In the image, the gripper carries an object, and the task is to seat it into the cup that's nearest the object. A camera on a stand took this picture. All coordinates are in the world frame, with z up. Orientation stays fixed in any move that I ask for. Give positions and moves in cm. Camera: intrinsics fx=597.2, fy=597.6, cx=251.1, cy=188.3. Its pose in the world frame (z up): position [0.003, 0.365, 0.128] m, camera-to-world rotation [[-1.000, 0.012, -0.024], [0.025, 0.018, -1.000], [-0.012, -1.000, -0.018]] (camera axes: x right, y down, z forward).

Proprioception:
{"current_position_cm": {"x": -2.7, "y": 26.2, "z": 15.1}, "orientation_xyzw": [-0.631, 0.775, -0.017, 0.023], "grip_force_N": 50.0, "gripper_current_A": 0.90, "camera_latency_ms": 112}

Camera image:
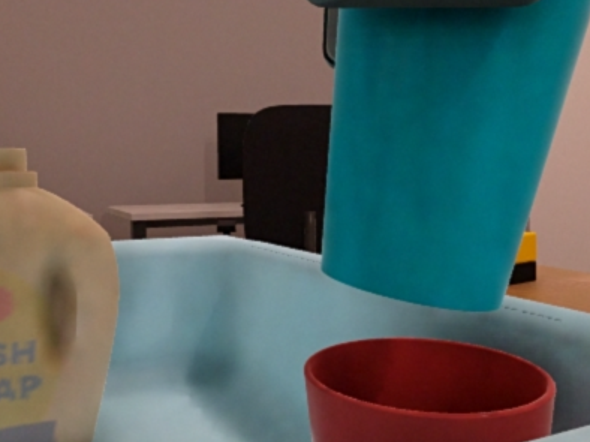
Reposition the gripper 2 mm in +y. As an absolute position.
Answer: {"x": -2.7, "y": 26.4, "z": 15.1}
